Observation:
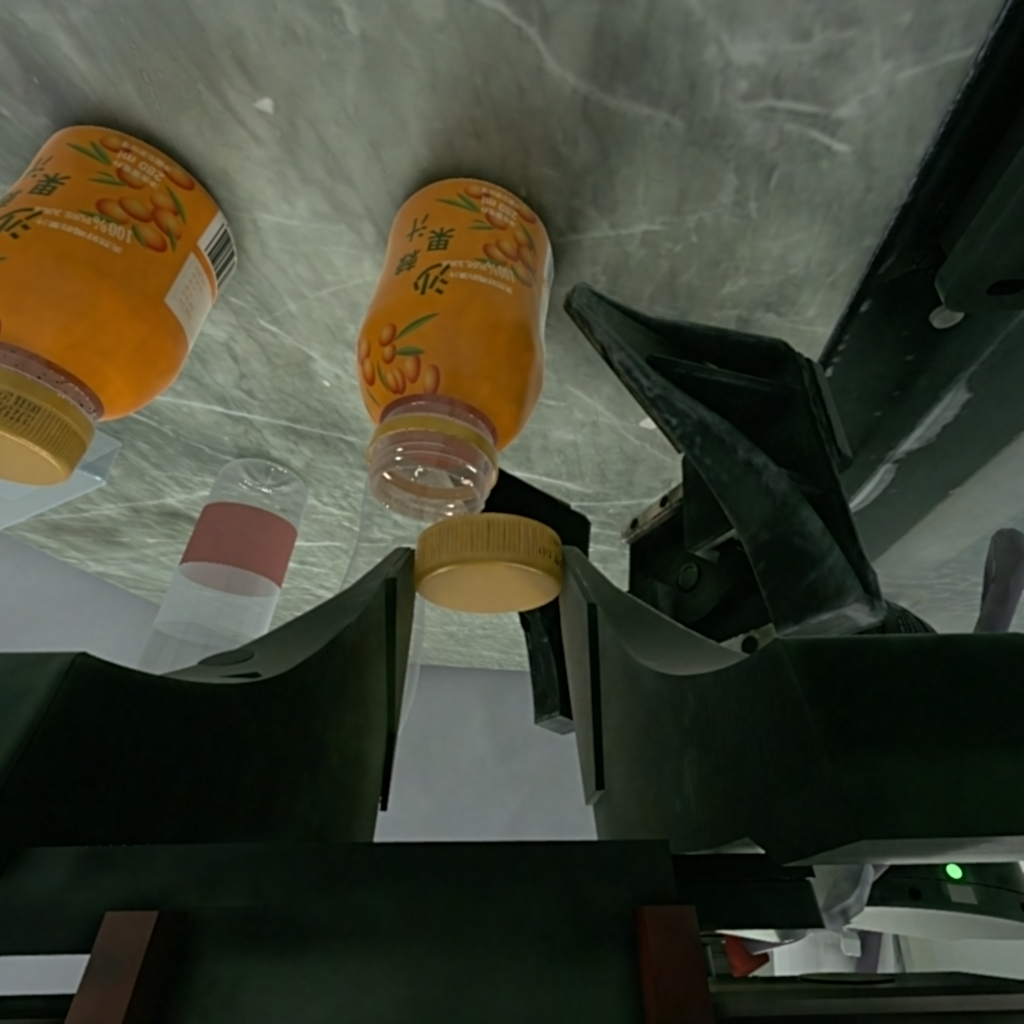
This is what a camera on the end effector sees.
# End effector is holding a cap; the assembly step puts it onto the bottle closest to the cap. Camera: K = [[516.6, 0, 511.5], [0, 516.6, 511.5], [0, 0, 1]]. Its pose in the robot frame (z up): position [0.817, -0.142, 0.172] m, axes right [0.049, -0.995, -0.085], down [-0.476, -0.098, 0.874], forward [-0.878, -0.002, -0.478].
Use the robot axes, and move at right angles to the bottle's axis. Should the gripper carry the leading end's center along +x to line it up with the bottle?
No

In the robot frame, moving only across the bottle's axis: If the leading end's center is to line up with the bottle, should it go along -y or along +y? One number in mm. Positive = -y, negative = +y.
-20.4

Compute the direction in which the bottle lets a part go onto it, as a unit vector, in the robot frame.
[0.00, 0.00, -1.00]

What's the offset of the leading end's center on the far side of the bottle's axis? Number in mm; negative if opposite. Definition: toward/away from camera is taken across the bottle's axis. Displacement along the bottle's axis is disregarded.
-5.6

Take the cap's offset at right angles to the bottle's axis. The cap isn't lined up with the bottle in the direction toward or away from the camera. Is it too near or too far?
Too near

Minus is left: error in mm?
19.8 mm

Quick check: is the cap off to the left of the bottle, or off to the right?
It's off to the right.

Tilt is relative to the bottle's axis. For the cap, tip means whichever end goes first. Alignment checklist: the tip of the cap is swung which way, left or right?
left

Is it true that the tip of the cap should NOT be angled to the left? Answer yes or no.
yes

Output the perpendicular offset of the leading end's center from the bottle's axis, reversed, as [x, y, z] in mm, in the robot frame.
[-3.4, 20.4, 0.0]
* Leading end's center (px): (489,548)
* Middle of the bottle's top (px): (427,497)
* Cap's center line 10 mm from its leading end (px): (488,581)
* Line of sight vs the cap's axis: 64.6°
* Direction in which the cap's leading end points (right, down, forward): [-0.01, -0.87, 0.49]
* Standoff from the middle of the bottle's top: 16.1 mm
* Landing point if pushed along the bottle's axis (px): (494,498)
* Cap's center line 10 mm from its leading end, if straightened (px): (485,581)
